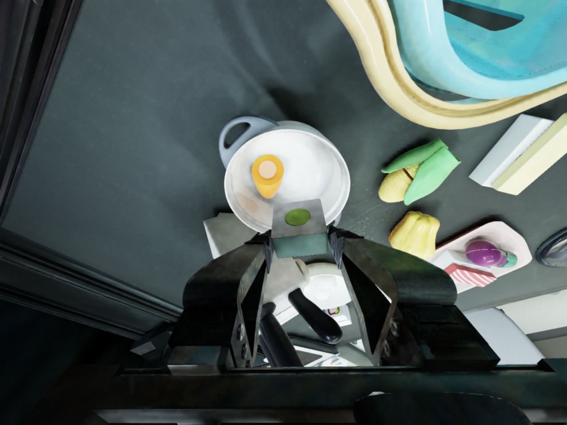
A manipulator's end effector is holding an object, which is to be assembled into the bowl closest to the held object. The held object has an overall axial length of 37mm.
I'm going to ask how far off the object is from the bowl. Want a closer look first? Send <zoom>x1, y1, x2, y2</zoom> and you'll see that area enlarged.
<zoom>190, 50, 450, 310</zoom>
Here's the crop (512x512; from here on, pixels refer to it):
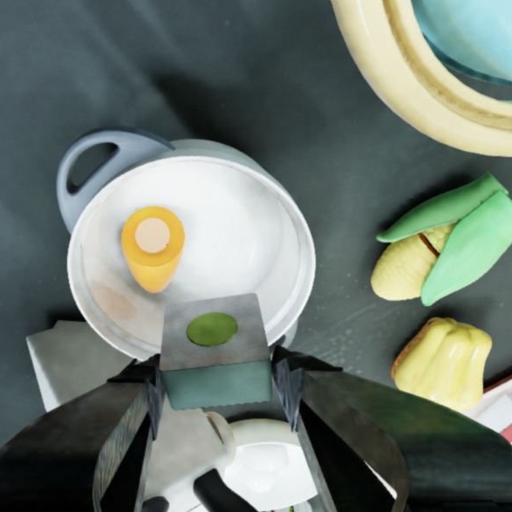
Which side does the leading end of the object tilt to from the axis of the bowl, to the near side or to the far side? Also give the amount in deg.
1° to the near side
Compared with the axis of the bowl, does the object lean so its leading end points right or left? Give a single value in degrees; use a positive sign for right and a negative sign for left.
0
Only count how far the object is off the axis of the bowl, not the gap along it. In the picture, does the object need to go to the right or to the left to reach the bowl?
It needs to go to the left.
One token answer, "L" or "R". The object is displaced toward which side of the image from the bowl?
R
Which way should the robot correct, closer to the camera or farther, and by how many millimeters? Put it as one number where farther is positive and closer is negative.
+1.4 mm
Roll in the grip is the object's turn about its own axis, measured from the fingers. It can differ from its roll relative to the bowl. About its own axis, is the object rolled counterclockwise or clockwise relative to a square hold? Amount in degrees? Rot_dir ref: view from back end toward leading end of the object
8° counterclockwise
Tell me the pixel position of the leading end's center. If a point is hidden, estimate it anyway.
(213, 318)
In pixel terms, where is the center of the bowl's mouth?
(191, 283)
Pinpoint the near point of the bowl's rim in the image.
(184, 159)
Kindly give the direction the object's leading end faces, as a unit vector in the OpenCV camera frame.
[0.02, -0.63, 0.78]
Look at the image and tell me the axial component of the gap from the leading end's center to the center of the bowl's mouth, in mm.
29.5
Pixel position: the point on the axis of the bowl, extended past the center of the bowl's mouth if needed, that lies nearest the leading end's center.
(190, 321)
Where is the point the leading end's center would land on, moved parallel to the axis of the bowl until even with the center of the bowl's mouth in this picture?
(210, 280)
